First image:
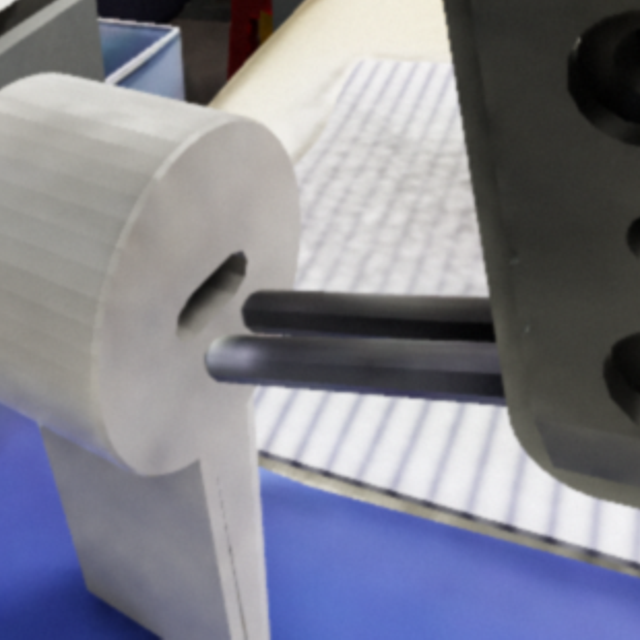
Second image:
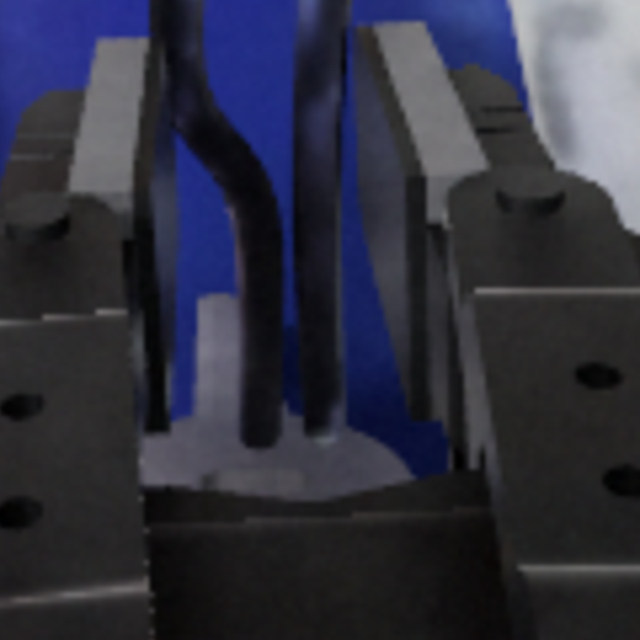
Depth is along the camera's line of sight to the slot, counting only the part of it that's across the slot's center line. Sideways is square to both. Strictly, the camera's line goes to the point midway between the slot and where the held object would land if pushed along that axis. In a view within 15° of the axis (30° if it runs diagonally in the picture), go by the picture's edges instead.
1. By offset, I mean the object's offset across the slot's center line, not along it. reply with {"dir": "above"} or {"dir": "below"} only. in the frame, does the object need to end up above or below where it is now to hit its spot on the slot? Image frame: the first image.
{"dir": "above"}
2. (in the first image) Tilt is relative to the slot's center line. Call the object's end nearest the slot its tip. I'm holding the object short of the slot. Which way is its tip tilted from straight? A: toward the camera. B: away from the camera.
B
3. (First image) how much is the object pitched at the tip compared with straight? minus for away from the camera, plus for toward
-12°
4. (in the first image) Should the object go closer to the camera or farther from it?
Farther
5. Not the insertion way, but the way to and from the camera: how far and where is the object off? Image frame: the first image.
3.2 mm too close to the camera
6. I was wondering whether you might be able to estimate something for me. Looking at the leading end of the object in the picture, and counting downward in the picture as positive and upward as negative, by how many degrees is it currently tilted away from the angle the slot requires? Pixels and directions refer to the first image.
+14°
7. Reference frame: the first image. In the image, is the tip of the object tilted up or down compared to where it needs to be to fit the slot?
down
